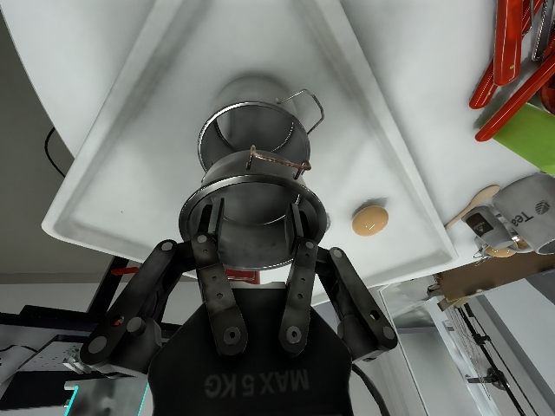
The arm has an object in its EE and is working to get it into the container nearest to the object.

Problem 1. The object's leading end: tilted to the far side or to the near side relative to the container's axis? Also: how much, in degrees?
5 degrees to the far side
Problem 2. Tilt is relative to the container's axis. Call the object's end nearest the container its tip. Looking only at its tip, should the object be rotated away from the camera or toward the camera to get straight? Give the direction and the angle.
Toward the camera, 5°
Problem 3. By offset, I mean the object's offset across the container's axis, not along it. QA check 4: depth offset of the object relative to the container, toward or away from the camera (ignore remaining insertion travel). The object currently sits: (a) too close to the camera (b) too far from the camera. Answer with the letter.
b
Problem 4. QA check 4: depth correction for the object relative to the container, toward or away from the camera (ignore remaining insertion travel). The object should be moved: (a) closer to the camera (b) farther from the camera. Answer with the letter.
a
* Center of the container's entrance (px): (255, 158)
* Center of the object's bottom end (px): (255, 193)
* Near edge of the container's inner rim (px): (255, 106)
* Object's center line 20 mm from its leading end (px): (255, 209)
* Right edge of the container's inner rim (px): (306, 159)
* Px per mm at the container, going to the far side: 1.0
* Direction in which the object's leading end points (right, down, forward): [-0.08, -0.69, 0.72]
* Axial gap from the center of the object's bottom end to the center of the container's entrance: 24.4 mm
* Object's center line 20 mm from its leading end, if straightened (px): (255, 211)
